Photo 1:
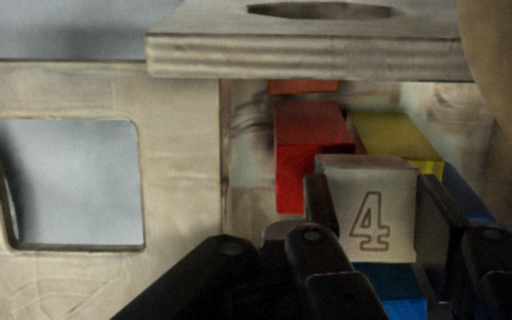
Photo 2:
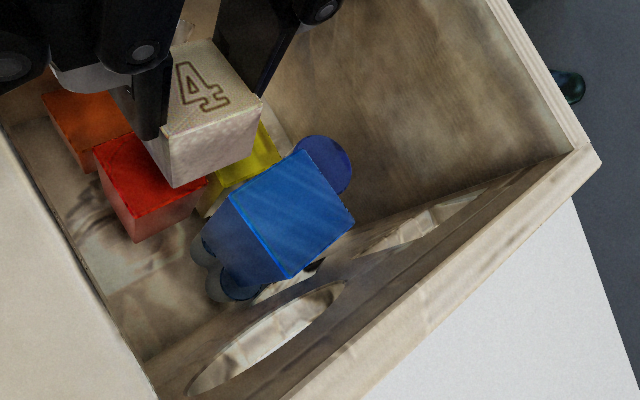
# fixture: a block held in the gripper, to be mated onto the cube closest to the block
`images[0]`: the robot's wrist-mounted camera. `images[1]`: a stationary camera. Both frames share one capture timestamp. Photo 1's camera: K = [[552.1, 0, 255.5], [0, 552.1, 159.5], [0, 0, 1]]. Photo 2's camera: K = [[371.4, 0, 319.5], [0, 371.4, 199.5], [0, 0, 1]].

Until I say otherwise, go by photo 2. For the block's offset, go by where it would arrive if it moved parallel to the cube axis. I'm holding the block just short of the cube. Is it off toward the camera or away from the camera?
It's off away from the camera.
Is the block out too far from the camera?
Yes
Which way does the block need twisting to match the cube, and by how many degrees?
Counterclockwise, 1.5°
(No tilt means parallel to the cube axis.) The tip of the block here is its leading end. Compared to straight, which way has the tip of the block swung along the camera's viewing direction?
Toward the camera
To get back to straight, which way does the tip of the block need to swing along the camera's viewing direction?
Away from the camera
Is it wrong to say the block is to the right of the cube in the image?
No
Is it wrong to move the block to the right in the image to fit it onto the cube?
Yes
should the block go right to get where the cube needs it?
no
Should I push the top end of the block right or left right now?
Right
